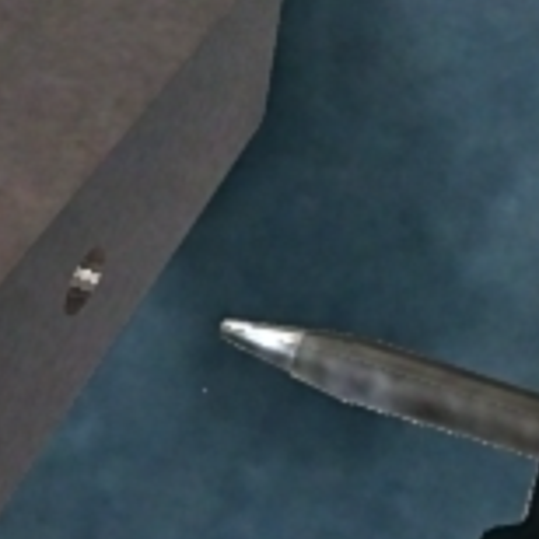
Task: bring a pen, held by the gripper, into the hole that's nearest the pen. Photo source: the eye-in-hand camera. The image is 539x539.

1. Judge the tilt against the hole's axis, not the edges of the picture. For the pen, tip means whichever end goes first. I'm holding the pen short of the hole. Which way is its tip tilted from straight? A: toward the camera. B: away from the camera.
B
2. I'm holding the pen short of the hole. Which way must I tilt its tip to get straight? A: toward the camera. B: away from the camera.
A
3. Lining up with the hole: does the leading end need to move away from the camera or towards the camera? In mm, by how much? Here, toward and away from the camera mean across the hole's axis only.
Towards, 8.9 mm
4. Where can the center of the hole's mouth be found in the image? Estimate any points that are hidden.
(85, 280)
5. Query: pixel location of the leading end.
(223, 327)
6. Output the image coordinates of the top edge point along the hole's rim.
(101, 245)
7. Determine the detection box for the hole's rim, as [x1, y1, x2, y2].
[64, 245, 104, 317]
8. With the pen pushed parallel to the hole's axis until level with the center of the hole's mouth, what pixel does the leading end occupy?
(102, 288)
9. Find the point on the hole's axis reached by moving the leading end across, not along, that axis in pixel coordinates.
(213, 322)
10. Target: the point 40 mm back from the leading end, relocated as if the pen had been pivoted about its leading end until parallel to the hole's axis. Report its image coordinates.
(473, 408)
